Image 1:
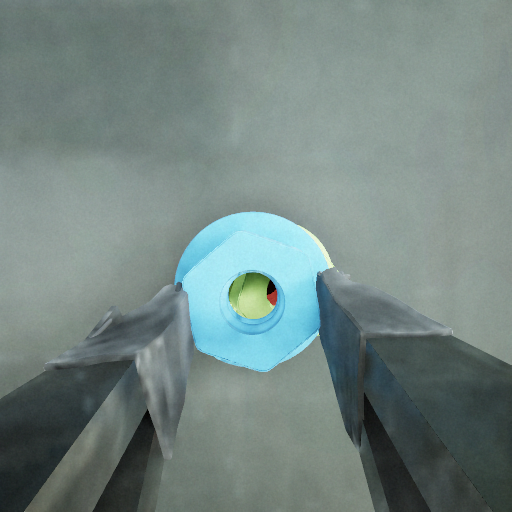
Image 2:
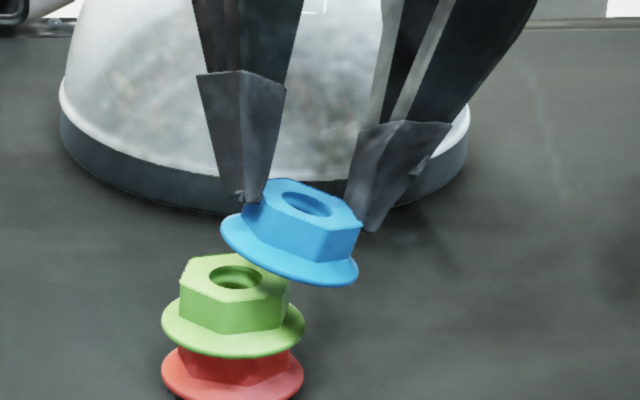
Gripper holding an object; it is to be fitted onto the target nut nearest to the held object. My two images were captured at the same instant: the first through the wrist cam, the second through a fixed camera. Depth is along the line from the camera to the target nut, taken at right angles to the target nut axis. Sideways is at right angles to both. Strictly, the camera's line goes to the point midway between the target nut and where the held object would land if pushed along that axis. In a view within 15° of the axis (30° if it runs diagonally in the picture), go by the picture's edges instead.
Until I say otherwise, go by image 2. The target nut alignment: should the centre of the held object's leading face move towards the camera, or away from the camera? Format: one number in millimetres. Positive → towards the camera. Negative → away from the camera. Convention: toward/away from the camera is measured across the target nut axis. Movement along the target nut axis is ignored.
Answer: -0.1

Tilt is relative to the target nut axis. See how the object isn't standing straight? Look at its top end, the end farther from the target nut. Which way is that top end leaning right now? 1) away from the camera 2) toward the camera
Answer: 1

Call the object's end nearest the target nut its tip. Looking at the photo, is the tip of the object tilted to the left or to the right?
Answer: To the left.

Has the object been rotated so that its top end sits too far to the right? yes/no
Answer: yes

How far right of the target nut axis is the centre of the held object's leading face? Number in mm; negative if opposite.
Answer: 12.0

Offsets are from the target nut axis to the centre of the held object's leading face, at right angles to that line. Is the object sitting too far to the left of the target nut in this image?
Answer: No
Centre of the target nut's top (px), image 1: (292, 292)
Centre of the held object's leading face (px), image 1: (253, 290)
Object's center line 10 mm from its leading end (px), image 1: (252, 299)
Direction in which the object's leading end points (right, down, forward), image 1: [0.01, -0.11, 0.99]
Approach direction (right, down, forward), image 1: [-0.29, -0.09, 0.95]
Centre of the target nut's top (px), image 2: (235, 275)
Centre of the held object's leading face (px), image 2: (288, 253)
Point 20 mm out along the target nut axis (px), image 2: (239, 198)
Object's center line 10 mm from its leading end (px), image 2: (302, 215)
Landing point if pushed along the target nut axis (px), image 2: (286, 279)
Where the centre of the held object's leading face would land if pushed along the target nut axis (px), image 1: (245, 285)

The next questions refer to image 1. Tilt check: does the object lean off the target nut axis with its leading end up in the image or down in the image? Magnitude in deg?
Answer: Up, 9°

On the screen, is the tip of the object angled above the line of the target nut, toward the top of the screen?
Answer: Yes
